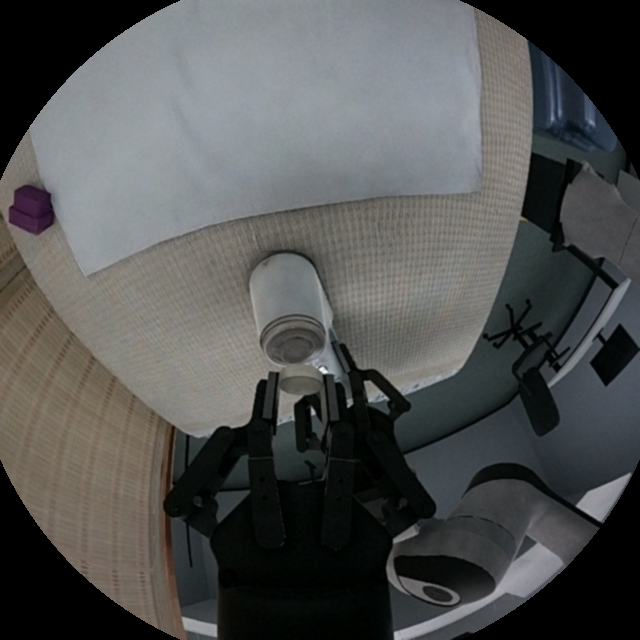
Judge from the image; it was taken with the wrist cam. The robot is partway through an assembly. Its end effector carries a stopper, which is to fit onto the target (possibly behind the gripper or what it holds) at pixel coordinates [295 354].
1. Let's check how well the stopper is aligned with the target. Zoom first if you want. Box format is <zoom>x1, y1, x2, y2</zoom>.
<zoom>250, 290, 370, 410</zoom>
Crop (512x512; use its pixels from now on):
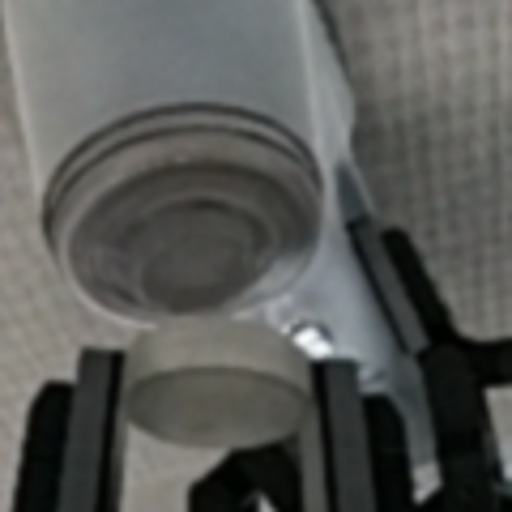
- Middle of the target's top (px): (194,276)
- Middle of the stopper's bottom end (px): (216,366)
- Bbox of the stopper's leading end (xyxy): [122, 317, 310, 407]
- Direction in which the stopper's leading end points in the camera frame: [-0.03, -0.74, 0.67]
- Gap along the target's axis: 28.5 mm
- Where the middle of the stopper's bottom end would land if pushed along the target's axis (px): (193,235)
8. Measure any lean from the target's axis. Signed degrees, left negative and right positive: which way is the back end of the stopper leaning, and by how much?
-10°
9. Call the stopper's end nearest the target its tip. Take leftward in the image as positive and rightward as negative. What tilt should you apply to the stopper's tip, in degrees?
10°
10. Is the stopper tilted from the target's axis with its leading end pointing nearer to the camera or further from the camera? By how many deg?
5° nearer
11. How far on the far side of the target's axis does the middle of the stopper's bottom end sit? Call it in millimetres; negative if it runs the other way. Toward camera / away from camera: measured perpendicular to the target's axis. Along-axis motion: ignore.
-11.3
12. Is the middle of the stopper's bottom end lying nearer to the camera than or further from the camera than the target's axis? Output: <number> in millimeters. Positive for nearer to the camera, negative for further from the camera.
11.3
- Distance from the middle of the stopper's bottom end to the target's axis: 11.4 mm
